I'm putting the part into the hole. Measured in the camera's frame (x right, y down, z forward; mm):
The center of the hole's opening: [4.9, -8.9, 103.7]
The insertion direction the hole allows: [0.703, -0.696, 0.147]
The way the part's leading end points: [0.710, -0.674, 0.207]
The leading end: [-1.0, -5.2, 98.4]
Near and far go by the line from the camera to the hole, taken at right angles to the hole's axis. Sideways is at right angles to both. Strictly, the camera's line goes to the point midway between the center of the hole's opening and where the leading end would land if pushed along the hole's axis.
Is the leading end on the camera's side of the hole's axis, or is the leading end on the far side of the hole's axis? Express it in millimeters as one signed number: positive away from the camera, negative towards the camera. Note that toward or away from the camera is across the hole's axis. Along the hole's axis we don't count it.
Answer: -4.3
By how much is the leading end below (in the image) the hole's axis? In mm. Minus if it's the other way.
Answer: -1.7
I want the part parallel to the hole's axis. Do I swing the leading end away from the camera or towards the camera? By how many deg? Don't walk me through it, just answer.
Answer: towards, 3 deg
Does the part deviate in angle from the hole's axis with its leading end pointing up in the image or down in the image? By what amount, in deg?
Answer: down, 1 deg
